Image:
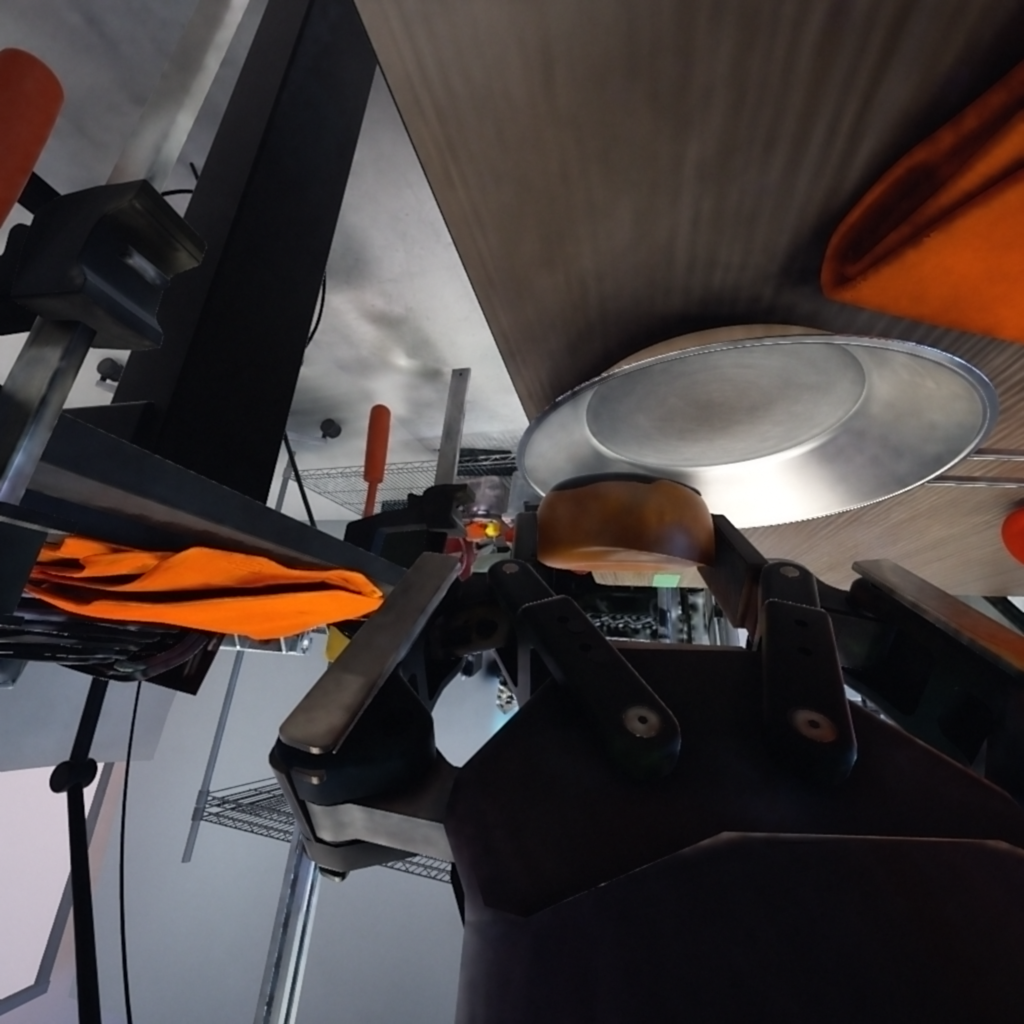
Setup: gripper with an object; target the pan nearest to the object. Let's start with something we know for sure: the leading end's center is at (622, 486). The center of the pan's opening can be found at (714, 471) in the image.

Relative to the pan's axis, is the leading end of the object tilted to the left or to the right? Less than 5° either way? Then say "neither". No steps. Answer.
neither

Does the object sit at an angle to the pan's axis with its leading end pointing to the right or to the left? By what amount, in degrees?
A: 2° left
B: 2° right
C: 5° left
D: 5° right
B

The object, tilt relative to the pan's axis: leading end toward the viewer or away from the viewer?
Toward
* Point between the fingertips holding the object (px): (615, 533)
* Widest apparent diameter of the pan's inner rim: 457 px
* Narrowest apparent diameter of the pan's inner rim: 175 px
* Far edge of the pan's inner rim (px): (703, 528)
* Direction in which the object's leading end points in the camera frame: [0.06, -0.98, 0.19]
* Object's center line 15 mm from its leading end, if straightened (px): (622, 526)
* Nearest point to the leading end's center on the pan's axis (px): (715, 484)
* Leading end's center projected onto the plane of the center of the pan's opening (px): (622, 473)
